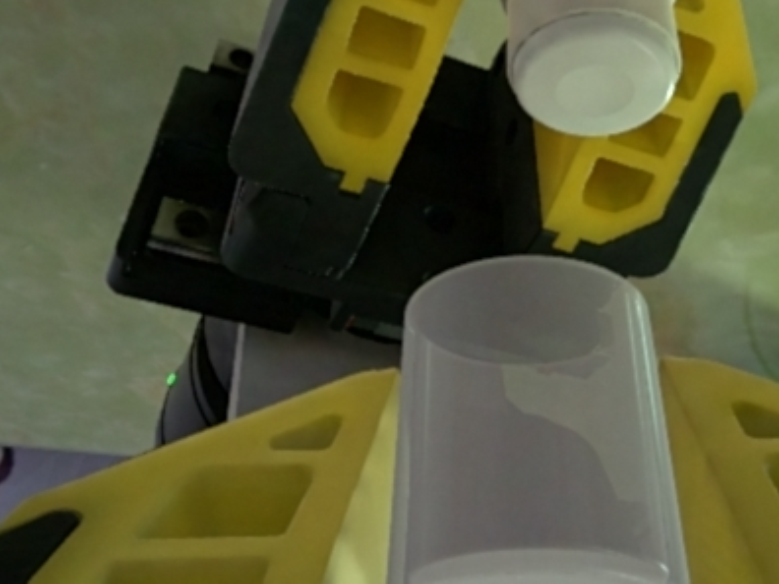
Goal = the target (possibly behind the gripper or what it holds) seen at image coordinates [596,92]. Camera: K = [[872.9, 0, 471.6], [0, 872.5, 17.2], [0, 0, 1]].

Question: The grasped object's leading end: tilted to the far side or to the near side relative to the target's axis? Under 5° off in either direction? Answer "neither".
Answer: neither

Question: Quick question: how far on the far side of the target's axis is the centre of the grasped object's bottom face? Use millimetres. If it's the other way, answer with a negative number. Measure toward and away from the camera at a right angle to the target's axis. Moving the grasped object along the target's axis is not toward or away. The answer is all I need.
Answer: 2

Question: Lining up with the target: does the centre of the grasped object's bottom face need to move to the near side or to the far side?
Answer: Near side
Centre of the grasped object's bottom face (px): [525, 316]
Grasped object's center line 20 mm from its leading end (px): [534, 528]
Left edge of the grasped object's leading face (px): [407, 321]
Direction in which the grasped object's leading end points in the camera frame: [0.01, -0.71, 0.71]
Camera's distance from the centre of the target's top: 11.3 cm
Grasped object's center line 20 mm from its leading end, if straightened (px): [530, 526]
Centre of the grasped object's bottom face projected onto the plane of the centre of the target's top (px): [521, 105]
